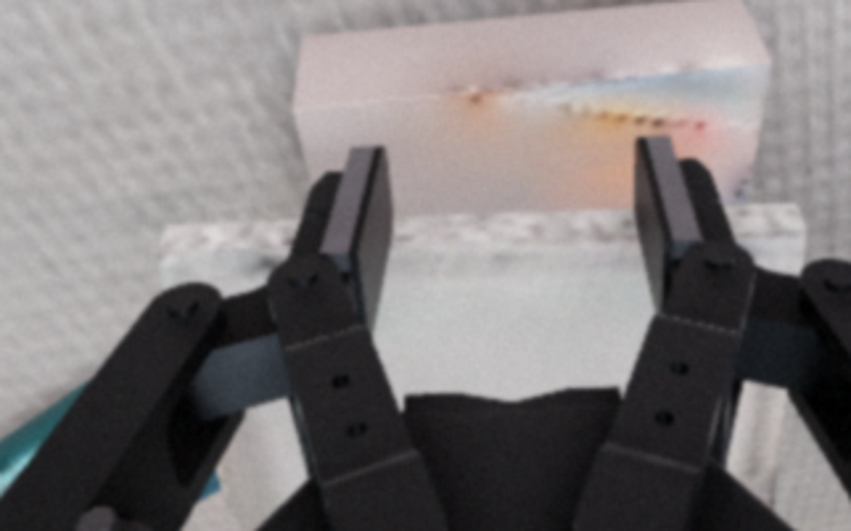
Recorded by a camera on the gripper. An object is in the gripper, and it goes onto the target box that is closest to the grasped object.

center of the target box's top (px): (540, 210)
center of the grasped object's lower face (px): (496, 367)
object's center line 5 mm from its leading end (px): (496, 383)
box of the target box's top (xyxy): [289, 62, 774, 333]
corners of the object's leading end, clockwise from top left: (162, 217), (811, 200), (762, 487), (241, 502)
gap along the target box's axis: 44.8 mm
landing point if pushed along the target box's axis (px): (484, 226)
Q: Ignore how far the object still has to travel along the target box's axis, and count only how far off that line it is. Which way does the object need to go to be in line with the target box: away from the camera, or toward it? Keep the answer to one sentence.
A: It needs to go toward the camera.
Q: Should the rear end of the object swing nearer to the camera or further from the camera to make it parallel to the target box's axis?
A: further
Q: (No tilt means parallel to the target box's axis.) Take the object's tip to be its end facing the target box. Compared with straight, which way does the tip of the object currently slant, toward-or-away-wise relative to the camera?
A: Away from the camera
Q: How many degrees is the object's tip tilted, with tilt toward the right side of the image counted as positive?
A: 4°
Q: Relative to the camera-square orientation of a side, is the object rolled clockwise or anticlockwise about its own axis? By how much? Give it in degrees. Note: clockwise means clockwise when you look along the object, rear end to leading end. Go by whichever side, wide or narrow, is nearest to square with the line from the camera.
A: anticlockwise, 2°
